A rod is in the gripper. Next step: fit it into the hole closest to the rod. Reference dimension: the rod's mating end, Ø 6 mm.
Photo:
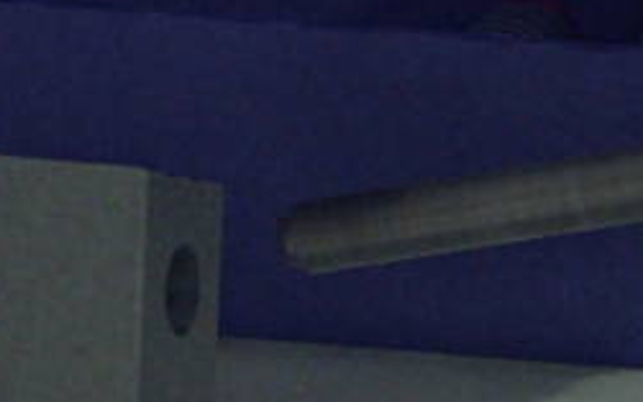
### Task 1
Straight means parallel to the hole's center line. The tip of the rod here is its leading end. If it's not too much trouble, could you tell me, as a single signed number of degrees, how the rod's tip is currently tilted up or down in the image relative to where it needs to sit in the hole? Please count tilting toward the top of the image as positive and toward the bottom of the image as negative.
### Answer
-14°
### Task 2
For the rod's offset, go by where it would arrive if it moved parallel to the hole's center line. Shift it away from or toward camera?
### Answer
Away
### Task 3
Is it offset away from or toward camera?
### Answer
Toward
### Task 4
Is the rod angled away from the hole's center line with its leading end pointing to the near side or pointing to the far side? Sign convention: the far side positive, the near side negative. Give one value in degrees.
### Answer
4
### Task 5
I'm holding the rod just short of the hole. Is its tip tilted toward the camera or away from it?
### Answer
Away from the camera.
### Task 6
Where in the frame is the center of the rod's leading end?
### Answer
(284, 241)
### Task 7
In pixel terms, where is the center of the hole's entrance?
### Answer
(183, 290)
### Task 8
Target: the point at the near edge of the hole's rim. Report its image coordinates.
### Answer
(164, 289)
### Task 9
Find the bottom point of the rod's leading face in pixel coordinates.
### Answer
(289, 273)
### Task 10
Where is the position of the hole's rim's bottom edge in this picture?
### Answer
(180, 337)
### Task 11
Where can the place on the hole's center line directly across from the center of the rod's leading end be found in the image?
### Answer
(289, 300)
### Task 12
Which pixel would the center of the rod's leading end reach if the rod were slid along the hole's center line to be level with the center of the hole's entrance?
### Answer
(175, 231)
